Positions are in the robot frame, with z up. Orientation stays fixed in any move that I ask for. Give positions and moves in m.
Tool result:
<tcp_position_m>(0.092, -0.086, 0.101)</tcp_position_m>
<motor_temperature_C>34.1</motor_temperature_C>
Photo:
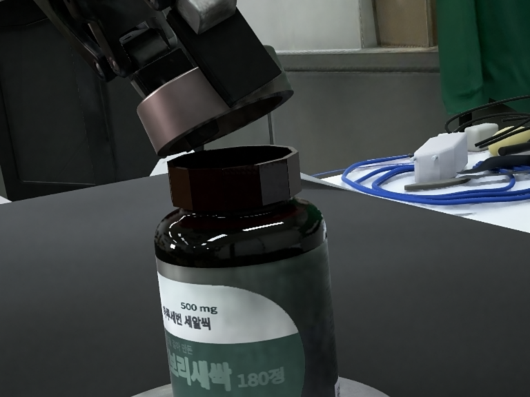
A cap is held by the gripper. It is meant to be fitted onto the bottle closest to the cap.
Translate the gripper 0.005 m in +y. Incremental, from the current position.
(0.000, 0.005, 0.000)
